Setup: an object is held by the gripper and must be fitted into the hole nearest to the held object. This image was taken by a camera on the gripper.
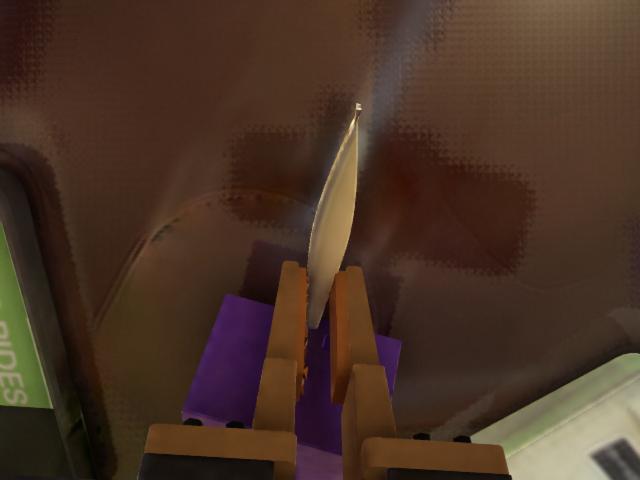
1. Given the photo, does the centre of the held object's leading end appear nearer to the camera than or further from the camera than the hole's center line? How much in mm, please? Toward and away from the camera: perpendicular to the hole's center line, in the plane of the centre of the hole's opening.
2 mm further

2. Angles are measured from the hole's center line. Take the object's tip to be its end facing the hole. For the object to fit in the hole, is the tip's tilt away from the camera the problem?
No

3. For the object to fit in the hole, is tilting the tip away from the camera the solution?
Yes

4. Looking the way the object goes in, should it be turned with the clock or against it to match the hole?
With it

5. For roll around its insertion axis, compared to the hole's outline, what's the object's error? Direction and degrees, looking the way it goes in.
Counterclockwise 9.3°
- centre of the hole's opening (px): (339, 345)
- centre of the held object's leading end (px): (309, 326)
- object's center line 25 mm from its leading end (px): (324, 258)
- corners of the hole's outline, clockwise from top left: (324, 334), (357, 342), (353, 357), (321, 348)
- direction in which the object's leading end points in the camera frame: [-0.17, 0.80, 0.58]
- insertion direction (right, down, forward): [-0.13, 0.58, 0.81]
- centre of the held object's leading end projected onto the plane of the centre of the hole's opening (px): (308, 331)
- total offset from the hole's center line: 10 mm
